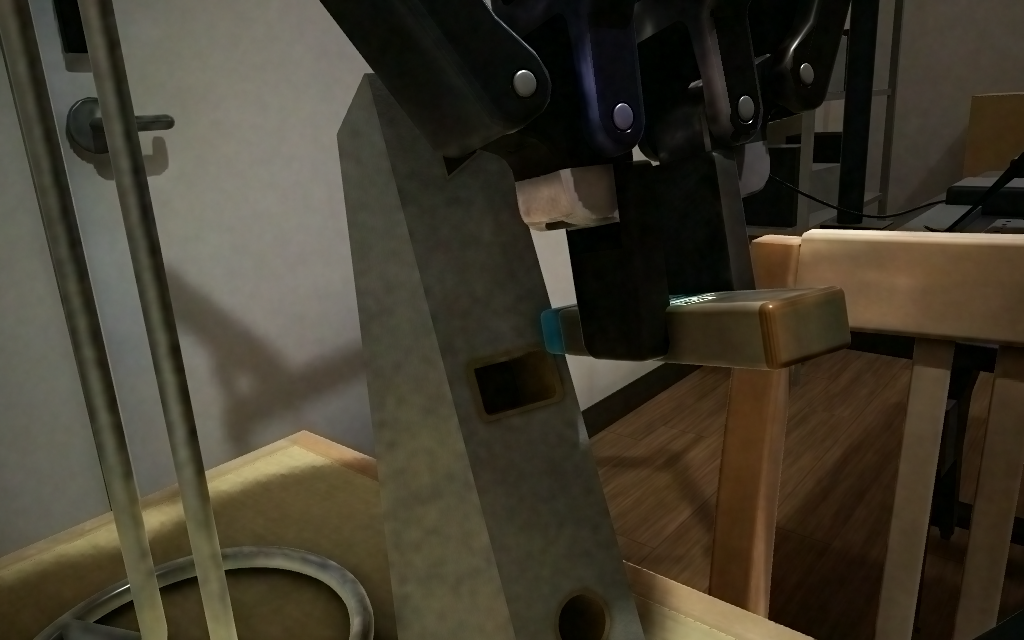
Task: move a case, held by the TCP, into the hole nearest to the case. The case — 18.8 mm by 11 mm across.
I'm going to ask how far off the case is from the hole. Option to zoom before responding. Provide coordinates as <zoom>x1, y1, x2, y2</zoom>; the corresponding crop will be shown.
<zoom>430, 130, 830, 530</zoom>
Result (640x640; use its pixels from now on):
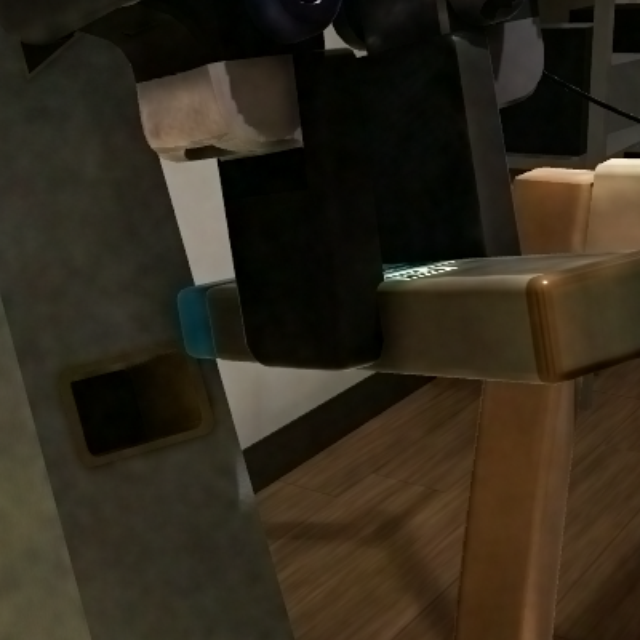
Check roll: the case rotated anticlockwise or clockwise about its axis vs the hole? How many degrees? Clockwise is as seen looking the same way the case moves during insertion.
0°
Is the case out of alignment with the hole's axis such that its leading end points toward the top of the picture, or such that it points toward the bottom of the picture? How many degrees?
Up, 12°
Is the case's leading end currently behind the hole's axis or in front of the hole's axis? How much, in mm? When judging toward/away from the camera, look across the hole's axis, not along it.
Behind, 12.7 mm
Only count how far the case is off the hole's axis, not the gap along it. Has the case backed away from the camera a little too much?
Yes
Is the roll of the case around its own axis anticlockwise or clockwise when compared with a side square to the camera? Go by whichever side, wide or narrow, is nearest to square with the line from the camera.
Anticlockwise
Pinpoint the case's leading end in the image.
(227, 312)
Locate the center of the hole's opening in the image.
(138, 401)
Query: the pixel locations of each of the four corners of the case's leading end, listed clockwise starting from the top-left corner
(170, 290), (269, 268), (280, 334), (182, 358)
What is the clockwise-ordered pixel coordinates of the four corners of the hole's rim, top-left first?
(68, 375), (182, 347), (204, 426), (90, 459)
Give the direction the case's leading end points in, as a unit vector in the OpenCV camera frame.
[-0.46, 0.00, 0.89]
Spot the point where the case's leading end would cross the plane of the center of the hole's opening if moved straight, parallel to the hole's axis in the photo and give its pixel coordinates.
(184, 330)
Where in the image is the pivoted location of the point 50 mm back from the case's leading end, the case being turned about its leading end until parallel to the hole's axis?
(429, 231)
